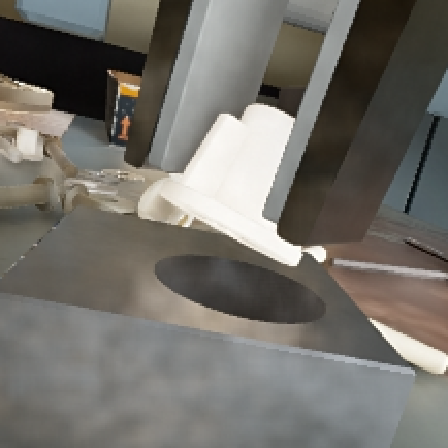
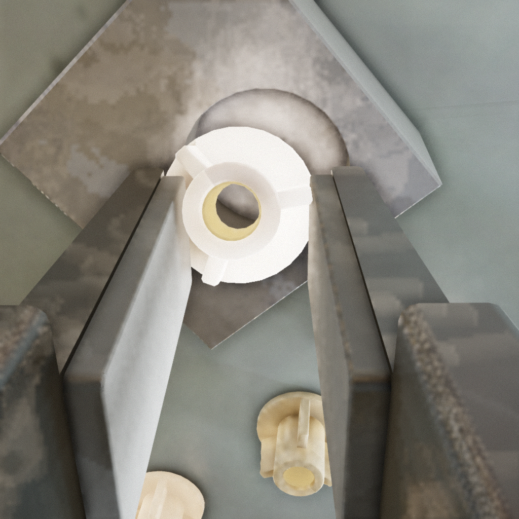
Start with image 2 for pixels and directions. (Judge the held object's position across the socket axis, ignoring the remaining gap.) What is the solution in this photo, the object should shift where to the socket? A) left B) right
B
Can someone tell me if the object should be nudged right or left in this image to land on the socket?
It should be nudged right.
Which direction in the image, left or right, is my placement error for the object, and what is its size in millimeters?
Left, 2.5 mm
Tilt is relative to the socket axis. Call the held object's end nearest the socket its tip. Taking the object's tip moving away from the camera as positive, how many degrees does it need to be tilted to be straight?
-21°
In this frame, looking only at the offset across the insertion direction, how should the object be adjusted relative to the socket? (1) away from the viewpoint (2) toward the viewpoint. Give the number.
2
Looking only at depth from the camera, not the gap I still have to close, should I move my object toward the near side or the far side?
Toward the near side.
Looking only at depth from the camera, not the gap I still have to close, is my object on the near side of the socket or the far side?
It's on the far side.
